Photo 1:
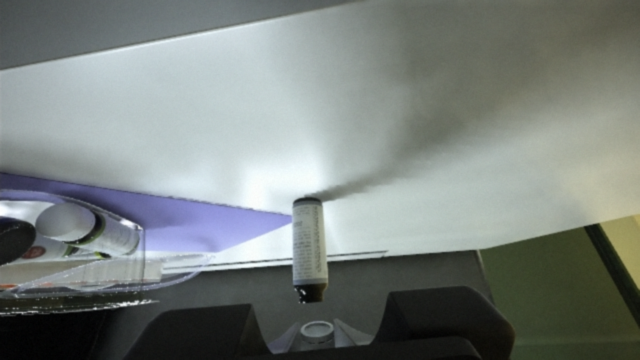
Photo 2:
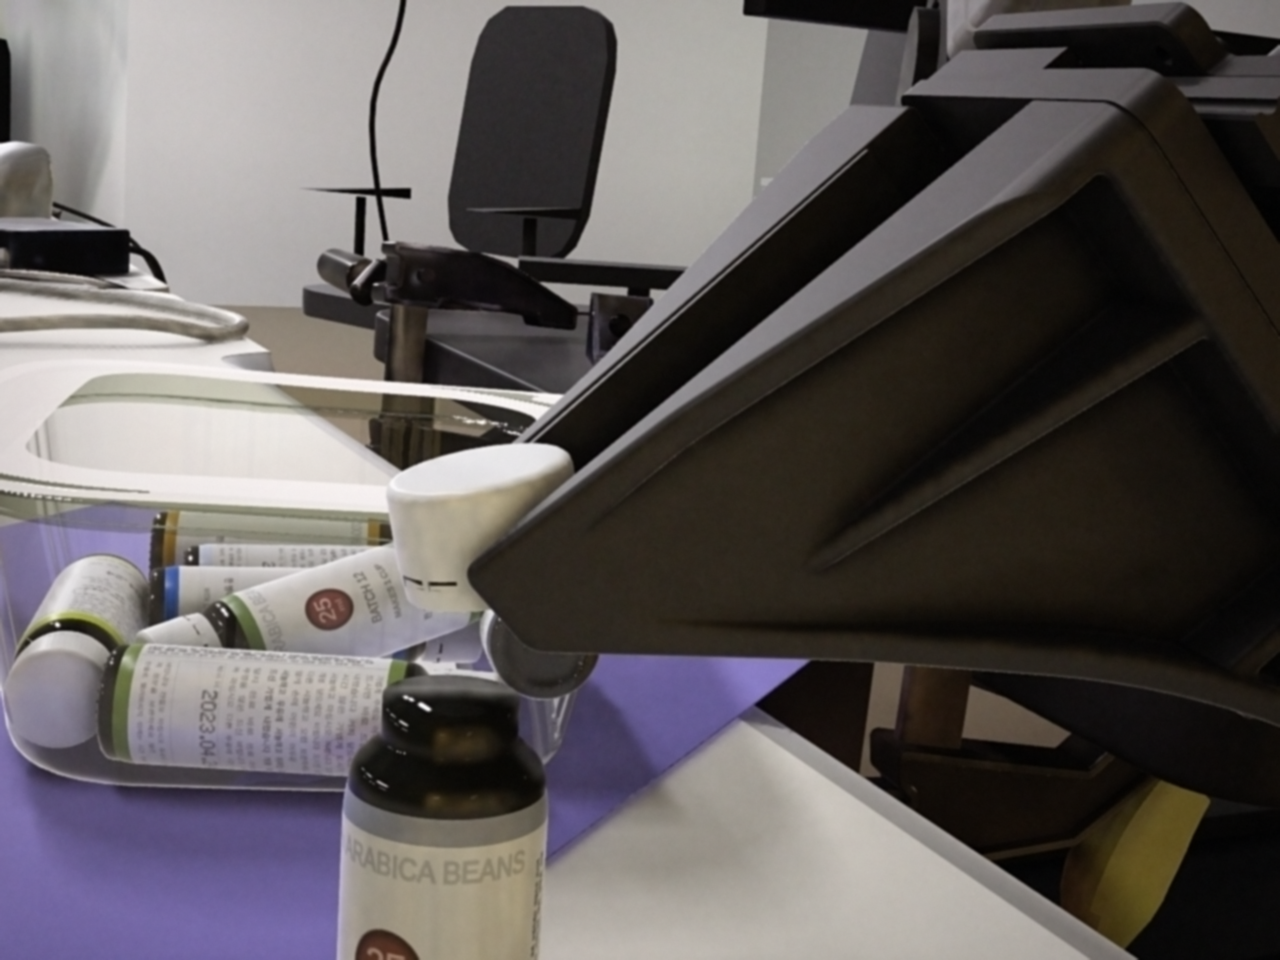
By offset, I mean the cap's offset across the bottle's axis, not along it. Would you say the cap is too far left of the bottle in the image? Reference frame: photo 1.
No
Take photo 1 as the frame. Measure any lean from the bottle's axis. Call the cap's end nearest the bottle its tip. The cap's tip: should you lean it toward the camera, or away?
away
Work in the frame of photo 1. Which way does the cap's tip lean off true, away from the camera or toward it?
Toward
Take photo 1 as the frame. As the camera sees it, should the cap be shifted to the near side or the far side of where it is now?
the far side
